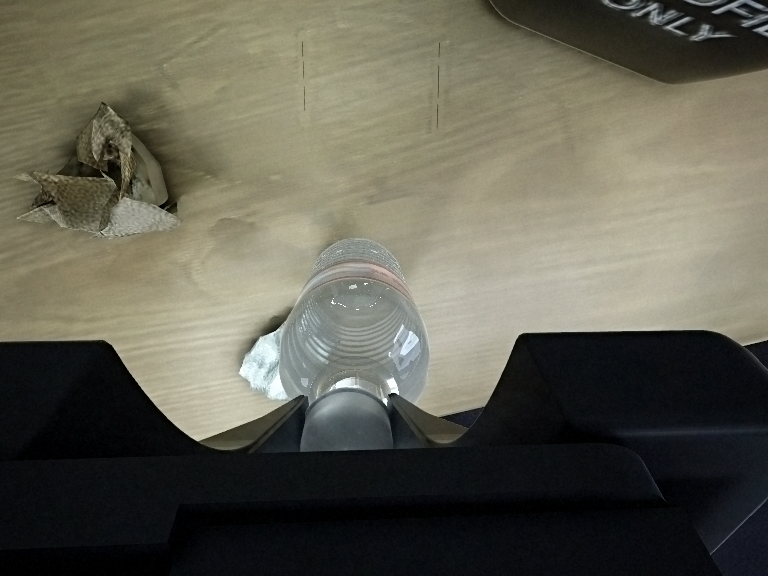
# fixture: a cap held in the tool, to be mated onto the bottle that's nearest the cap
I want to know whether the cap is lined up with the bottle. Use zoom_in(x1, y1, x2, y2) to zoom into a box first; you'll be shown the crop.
zoom_in(300, 340, 460, 500)
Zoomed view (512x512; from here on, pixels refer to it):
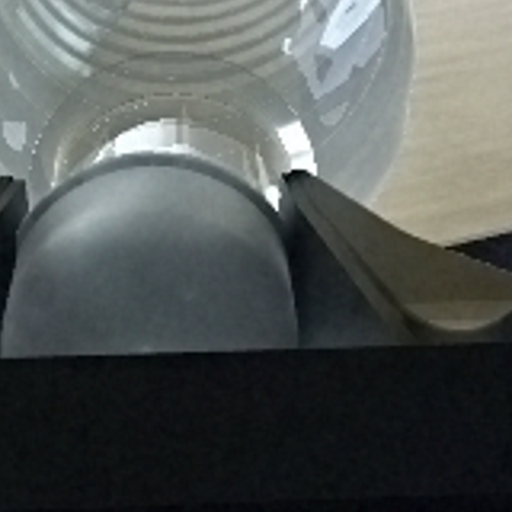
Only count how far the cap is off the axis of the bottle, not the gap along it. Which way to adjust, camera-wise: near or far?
Near.
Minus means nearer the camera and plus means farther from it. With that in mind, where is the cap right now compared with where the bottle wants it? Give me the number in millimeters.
+2.5 mm
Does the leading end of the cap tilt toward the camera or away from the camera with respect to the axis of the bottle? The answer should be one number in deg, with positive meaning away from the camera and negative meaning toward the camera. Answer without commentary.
+5.0
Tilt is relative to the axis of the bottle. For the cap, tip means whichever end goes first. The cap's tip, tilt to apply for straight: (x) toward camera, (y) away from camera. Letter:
x
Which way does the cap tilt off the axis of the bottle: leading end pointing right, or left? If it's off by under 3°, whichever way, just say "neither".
neither
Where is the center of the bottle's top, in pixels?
(172, 244)
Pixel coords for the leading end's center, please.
(152, 292)
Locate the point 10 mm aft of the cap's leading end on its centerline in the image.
(150, 345)
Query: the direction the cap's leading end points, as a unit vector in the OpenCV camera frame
[-0.06, -0.16, 0.99]
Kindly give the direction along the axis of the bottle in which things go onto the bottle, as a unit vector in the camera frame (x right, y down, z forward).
[-0.05, -0.24, 0.97]
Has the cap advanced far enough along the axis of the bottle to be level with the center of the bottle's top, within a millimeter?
No
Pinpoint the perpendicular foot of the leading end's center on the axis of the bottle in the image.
(171, 269)
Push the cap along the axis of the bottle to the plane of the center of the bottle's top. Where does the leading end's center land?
(154, 266)
